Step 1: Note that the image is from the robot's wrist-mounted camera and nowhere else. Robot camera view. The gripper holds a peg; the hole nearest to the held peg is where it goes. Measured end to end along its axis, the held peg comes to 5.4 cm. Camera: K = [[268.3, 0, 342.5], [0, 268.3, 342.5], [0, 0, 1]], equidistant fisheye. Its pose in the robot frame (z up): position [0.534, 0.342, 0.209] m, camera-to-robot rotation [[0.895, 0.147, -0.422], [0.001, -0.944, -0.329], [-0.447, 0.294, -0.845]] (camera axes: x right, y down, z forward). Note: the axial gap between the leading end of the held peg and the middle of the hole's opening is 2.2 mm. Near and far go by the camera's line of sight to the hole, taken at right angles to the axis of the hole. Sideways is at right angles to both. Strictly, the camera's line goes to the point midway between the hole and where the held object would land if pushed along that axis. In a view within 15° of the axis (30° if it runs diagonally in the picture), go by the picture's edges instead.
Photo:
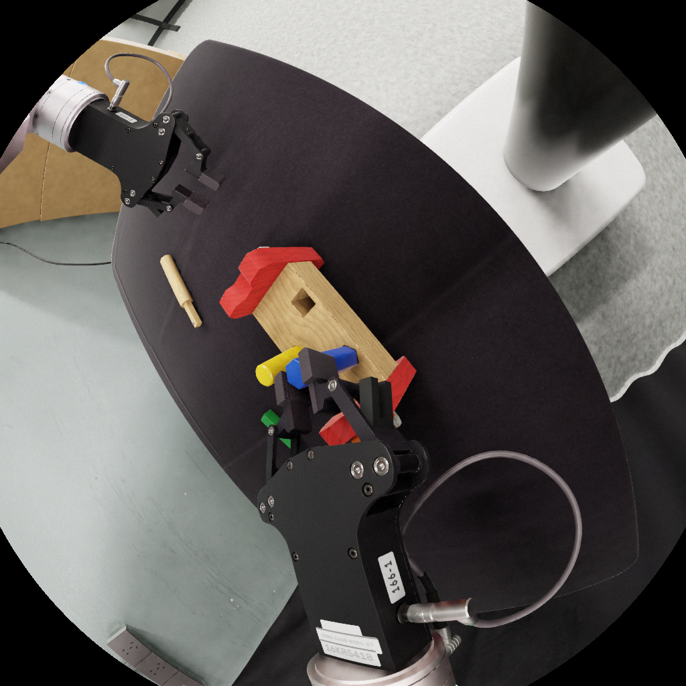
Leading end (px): (347, 357)
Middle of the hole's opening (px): (347, 357)
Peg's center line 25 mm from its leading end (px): (327, 364)
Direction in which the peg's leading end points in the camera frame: [0.52, -0.11, 0.85]
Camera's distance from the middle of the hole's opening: 18.5 cm
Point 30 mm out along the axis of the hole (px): (325, 374)
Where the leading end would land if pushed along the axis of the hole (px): (349, 356)
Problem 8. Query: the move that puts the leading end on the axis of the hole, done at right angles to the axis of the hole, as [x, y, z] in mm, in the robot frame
[-1.4, -0.6, 0.0]
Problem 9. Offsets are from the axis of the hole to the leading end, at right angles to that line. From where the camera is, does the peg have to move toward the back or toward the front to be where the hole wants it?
back
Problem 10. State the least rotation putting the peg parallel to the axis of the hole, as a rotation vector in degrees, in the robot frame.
[10, 5, 0]
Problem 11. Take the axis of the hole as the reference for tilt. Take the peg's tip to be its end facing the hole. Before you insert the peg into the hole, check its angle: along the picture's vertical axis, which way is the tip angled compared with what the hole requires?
Down
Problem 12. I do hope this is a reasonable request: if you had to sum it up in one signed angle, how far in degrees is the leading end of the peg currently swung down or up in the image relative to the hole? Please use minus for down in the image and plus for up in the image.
-11°
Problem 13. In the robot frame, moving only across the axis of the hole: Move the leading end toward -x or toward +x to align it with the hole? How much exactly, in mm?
1.4 mm -x
